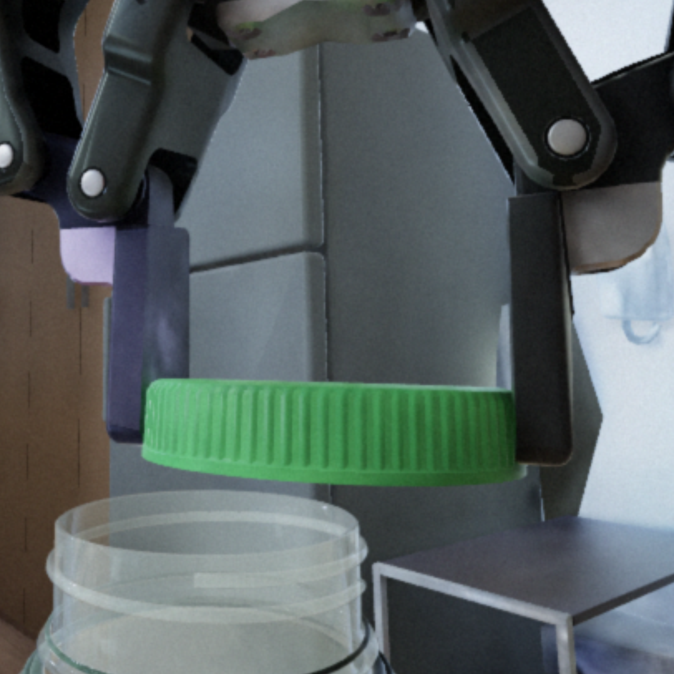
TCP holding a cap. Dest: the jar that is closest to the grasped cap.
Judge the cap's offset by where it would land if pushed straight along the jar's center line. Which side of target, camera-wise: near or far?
Far.
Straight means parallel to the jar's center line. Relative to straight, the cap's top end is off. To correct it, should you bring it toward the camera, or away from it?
toward
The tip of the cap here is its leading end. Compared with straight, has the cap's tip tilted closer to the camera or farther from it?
Closer to the camera.
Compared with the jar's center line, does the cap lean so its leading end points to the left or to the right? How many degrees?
left, 1.7°
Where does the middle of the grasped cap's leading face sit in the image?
(324,459)
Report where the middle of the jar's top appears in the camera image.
(206,515)
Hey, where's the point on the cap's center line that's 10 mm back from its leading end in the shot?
(325,397)
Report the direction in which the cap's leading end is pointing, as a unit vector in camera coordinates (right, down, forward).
[-0.03, 0.99, -0.14]
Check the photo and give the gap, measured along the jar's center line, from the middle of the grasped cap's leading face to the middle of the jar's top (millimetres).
8.6 mm
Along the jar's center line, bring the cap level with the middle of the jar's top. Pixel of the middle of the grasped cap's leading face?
(326,513)
